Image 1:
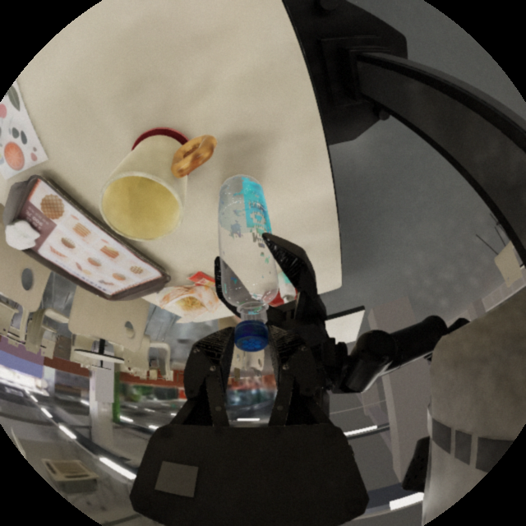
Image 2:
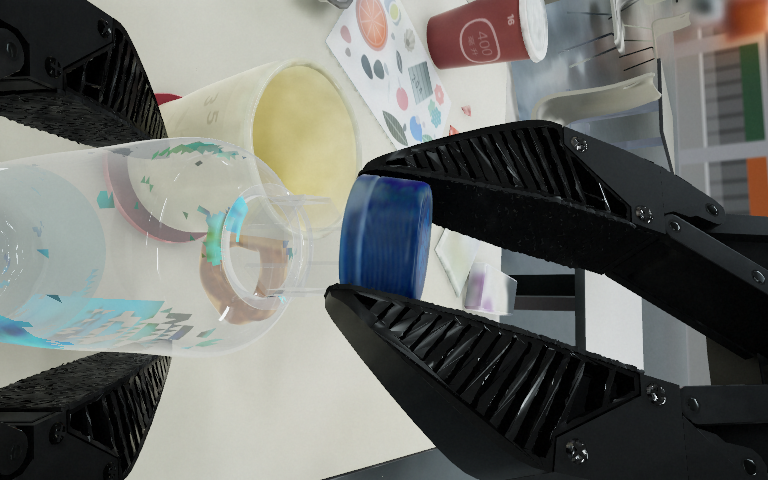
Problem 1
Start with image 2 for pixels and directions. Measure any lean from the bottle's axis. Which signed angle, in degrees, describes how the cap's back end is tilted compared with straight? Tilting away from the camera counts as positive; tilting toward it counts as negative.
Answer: +22°

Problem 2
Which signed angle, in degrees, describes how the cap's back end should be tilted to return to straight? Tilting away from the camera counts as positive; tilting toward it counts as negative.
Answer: -22°

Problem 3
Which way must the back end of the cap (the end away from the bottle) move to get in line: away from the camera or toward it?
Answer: Toward it

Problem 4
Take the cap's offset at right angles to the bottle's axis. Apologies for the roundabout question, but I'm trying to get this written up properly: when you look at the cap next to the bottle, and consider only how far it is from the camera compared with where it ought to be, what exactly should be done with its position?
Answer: Move it closer to the camera

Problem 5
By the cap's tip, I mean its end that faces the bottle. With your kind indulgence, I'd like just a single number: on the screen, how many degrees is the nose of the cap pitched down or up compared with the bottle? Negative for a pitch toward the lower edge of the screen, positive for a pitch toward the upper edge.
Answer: +8°

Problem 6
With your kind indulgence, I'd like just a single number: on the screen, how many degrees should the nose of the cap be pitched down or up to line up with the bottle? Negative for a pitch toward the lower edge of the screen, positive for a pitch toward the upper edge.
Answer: -8°

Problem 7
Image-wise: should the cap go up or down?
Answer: Down

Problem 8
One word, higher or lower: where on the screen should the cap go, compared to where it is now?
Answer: lower

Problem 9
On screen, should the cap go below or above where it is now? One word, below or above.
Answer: below
